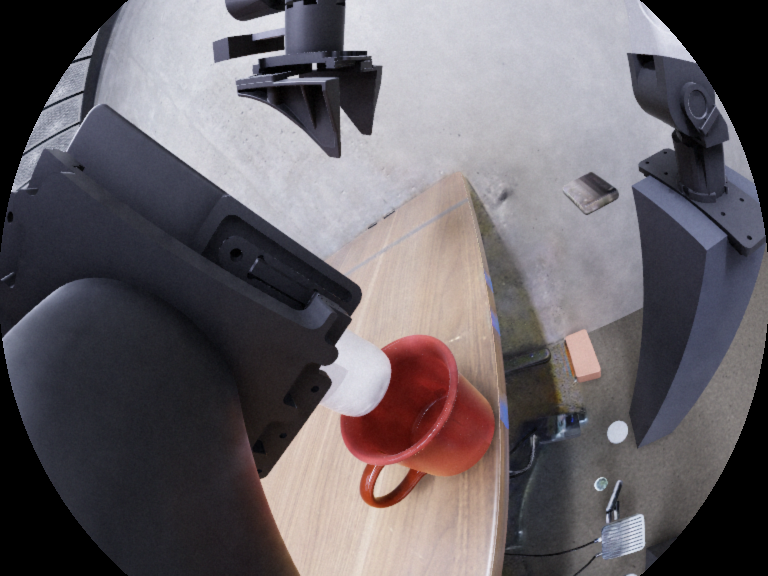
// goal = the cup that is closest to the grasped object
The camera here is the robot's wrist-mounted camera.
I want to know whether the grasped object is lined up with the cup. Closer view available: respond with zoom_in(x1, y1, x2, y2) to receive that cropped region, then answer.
zoom_in(270, 270, 500, 500)
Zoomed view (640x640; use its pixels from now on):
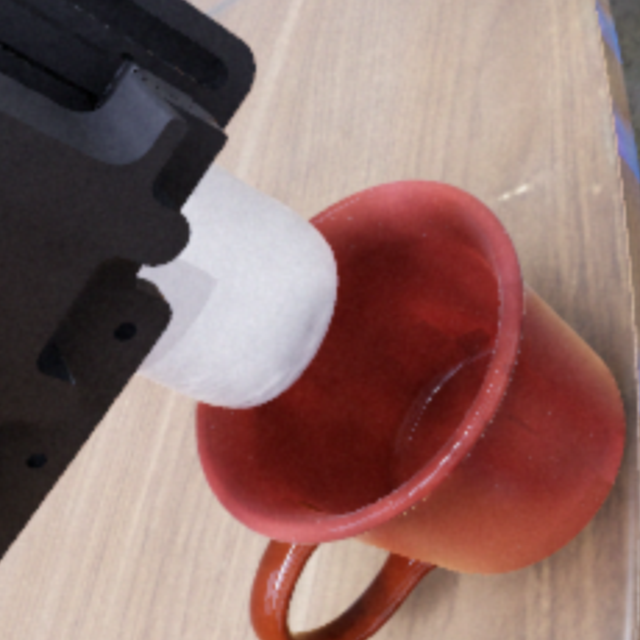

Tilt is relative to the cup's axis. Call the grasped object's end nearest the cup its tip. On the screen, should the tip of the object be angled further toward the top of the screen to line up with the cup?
No

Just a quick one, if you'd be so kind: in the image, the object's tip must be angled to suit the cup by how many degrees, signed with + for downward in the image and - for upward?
+7°

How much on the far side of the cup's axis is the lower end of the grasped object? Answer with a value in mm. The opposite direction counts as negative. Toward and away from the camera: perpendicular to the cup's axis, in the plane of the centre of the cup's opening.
11

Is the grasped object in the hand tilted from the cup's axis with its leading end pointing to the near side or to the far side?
near side

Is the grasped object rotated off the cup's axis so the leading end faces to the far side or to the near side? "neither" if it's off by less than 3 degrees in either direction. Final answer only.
near side
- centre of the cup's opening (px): (333, 343)
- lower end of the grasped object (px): (281, 323)
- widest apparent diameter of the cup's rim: 371 px
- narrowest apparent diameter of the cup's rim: 248 px
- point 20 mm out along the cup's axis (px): (274, 304)
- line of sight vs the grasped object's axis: 59 degrees
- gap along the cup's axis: 7 mm
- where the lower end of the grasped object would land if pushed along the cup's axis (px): (301, 336)
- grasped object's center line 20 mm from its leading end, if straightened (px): (221, 282)
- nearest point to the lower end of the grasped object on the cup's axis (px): (314, 330)
